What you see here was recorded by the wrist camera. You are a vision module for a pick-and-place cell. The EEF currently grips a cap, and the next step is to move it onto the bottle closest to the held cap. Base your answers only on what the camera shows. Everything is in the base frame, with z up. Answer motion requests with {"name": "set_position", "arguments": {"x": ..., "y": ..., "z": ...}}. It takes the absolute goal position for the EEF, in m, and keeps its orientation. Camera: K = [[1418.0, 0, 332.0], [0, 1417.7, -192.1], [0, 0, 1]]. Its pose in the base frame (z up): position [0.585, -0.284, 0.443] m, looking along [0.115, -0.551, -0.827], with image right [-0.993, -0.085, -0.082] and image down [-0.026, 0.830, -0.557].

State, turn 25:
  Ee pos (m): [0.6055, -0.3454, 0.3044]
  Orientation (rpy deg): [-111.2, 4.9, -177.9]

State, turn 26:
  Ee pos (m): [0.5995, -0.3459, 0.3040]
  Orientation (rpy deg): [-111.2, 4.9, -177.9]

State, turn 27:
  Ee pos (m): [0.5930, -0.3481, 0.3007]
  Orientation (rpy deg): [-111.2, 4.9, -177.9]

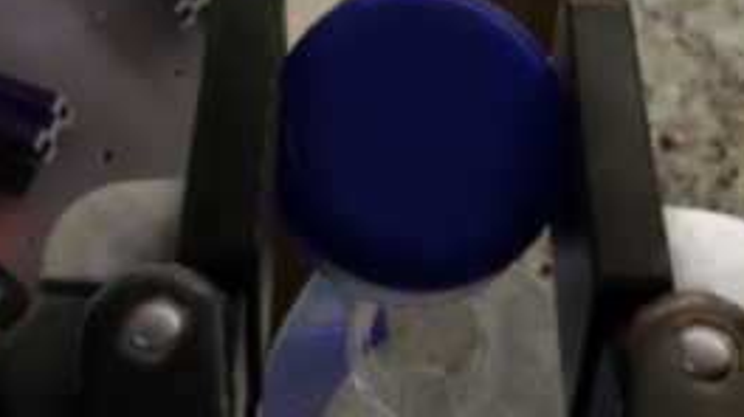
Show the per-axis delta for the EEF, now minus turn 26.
[-0.0065, -0.0022, -0.0033]

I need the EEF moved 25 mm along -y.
{"name": "set_position", "arguments": {"x": 0.5930, "y": -0.3731, "z": 0.3007}}

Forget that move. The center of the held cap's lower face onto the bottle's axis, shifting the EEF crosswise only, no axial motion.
{"name": "set_position", "arguments": {"x": 0.5952, "y": -0.3601, "z": 0.3007}}

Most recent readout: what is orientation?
[-111.2, 4.9, -177.9]
